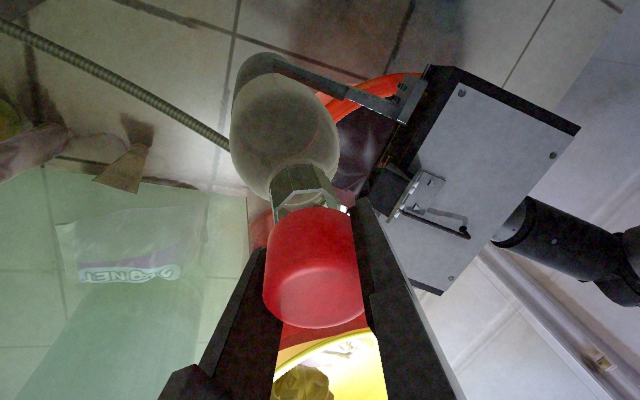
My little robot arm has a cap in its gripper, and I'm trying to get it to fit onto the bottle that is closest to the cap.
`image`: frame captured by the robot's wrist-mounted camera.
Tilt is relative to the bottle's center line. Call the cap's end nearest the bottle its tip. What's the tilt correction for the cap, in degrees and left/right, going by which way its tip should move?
9° left
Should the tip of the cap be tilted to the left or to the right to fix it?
The tip should be tilted to the left.
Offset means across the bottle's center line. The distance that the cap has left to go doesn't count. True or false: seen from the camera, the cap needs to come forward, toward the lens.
True
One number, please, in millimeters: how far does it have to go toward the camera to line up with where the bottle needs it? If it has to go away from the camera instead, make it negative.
+1.5 mm
